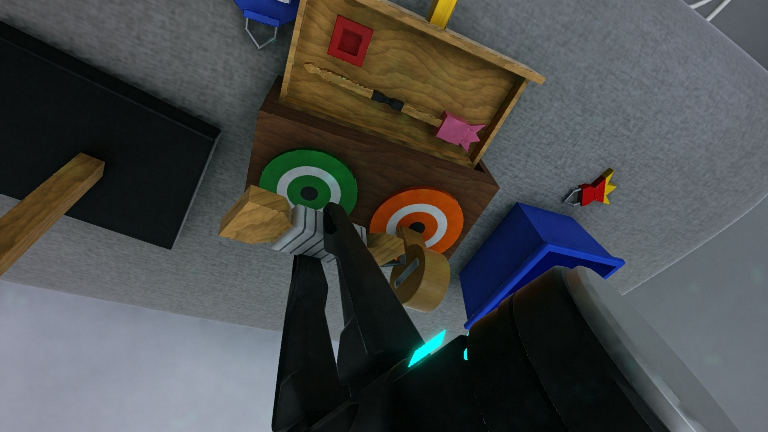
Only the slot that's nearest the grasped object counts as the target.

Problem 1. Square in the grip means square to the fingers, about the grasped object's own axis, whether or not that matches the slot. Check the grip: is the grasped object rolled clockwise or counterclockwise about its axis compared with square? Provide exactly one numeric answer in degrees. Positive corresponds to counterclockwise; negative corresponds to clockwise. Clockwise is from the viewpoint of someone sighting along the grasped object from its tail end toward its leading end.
-15.9
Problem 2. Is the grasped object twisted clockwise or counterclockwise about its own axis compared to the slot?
Clockwise
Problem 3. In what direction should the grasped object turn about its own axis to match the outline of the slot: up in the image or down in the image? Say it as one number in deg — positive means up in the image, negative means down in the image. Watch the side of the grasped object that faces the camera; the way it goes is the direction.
15.6
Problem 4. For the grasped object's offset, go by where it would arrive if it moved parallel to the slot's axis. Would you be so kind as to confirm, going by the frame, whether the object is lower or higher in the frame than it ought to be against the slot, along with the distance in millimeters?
Higher, 5.2 mm
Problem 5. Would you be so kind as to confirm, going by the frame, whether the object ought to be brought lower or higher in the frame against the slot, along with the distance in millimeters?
Lower, 5.2 mm
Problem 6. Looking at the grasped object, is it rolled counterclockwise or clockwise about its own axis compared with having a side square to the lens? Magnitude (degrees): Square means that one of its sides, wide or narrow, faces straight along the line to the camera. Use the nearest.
32.8° counterclockwise
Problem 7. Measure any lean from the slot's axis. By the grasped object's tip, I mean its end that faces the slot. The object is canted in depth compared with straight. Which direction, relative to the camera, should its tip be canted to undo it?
Toward the camera
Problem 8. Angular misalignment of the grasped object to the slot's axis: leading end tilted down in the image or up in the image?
Up
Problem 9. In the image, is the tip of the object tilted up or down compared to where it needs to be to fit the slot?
up
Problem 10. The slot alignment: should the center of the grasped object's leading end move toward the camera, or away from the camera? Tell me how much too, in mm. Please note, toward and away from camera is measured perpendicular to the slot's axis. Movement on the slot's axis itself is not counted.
0.9 mm toward
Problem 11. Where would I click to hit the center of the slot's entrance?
(406, 273)
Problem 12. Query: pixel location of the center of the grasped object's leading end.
(405, 263)
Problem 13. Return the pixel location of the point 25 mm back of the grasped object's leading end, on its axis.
(371, 252)
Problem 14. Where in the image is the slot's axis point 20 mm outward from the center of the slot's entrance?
(375, 262)
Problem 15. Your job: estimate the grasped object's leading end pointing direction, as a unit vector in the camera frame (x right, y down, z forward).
[0.74, 0.30, 0.60]
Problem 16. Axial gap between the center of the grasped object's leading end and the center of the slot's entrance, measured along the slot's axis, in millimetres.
2.3 mm
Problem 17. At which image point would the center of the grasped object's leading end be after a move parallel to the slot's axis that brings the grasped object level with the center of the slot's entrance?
(408, 264)
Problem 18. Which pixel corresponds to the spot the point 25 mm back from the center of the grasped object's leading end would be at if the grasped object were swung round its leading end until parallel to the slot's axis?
(366, 248)
